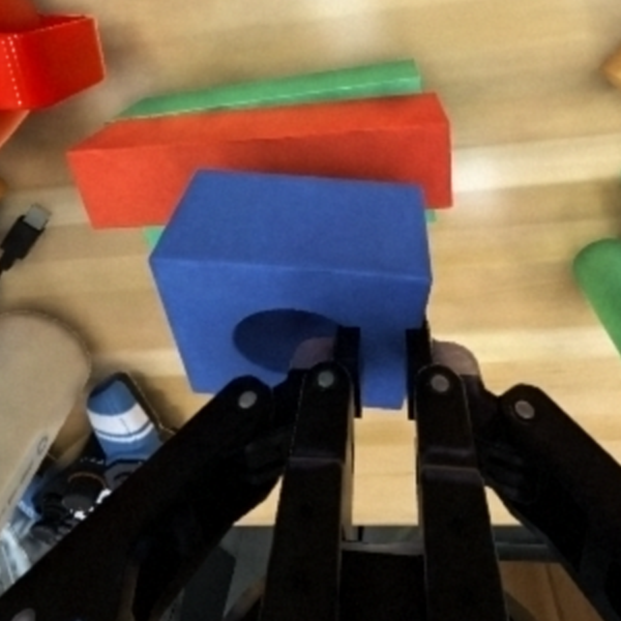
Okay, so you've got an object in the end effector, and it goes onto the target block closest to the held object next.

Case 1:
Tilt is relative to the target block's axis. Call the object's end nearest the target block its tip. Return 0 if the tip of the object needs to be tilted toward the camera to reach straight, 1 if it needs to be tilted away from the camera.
1
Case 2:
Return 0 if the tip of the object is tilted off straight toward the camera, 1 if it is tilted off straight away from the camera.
0
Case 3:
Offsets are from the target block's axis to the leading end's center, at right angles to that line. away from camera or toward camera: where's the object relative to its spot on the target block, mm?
away from camera, 12.9 mm
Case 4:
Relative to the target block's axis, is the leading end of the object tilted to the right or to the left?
Left
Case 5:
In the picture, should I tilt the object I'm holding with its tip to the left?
No
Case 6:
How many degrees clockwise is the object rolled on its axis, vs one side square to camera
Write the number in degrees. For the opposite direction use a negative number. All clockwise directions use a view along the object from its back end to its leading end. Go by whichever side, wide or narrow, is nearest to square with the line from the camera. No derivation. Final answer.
-6
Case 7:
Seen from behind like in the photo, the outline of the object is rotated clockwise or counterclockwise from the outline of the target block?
clockwise
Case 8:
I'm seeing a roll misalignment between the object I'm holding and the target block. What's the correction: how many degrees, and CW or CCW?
10° CCW
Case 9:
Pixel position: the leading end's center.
(309, 248)
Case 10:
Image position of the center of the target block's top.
(256, 182)
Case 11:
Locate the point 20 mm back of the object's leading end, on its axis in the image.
(302, 296)
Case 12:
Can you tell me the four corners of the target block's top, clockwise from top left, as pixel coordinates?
(62, 153), (450, 121), (454, 211), (91, 233)
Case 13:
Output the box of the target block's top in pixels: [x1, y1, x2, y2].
[62, 121, 454, 233]
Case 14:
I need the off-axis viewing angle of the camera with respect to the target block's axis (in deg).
33°
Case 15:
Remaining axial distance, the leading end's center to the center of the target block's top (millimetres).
11.3 mm
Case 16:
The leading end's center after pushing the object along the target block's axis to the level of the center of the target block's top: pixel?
(313, 230)
